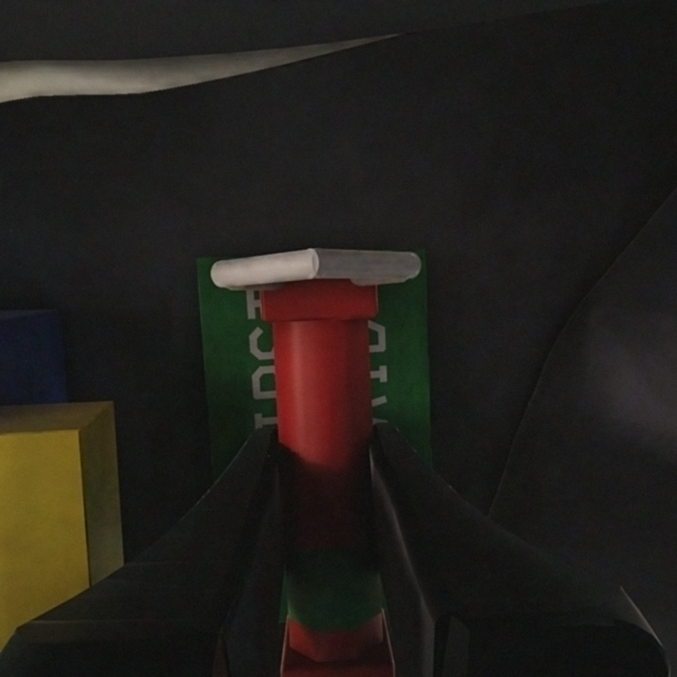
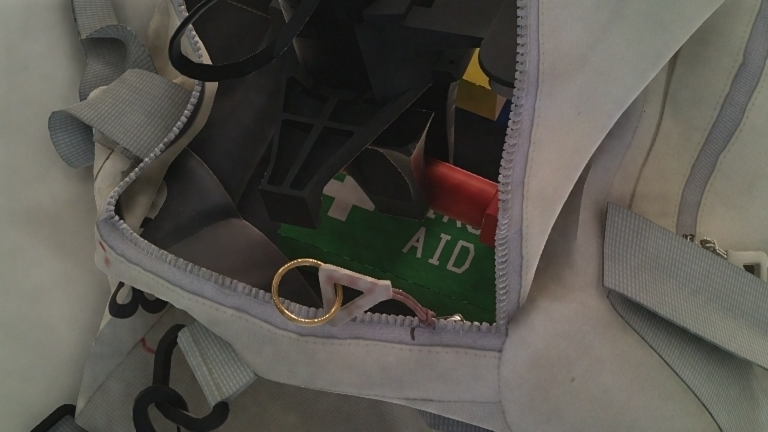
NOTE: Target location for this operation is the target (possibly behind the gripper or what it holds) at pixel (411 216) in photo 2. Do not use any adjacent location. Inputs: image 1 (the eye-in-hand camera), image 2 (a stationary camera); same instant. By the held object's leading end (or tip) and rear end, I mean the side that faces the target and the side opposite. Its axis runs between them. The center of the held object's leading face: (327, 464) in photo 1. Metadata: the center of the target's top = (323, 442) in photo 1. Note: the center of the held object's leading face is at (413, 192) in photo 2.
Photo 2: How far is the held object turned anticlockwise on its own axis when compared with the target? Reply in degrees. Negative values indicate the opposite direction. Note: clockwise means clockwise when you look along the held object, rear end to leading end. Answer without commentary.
0
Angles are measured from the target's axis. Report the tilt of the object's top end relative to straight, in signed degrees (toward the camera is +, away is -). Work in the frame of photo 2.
-4°
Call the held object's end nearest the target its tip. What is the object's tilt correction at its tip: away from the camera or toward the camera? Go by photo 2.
The tip needs 4° away from the camera.
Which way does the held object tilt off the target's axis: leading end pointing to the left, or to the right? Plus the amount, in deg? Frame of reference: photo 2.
left, 6 deg
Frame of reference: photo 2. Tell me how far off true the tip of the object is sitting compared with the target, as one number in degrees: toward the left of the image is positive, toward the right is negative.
6°
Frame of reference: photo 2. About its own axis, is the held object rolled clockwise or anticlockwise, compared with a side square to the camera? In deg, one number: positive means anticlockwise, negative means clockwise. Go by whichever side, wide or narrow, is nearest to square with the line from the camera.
-13
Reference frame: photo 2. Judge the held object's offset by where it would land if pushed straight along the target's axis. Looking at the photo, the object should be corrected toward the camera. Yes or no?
Yes
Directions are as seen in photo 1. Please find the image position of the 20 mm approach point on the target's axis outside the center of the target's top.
(333, 468)
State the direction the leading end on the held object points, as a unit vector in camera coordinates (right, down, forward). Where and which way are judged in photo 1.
[-0.03, -0.04, 1.00]
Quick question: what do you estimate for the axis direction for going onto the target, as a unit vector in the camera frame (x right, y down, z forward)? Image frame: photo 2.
[0.01, 0.50, 0.87]
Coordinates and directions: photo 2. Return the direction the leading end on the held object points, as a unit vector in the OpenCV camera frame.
[-0.10, 0.55, 0.83]
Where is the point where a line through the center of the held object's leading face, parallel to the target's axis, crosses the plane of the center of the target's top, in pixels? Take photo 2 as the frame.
(413, 214)
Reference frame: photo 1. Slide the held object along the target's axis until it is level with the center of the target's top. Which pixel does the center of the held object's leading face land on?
(319, 440)
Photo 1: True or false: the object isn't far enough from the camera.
True
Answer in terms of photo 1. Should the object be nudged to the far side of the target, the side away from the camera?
Yes
